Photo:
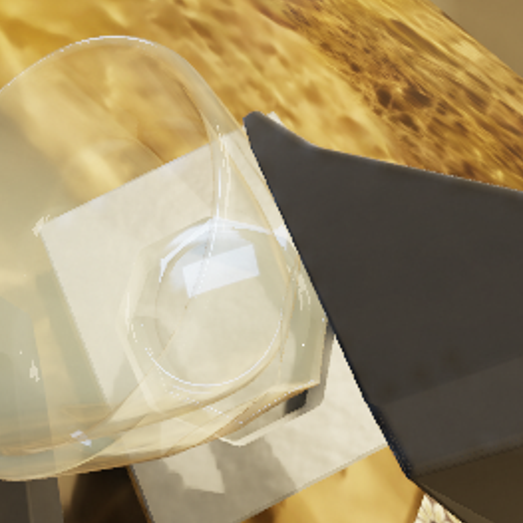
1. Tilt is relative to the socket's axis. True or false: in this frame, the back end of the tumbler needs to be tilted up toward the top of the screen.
False
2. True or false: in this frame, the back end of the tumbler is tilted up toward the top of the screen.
True
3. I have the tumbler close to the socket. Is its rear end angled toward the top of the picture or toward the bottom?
Top
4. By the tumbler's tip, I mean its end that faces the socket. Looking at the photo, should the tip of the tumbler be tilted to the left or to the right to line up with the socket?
To the left.
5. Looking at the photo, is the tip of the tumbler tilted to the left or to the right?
To the right.
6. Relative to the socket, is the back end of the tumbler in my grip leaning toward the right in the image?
No
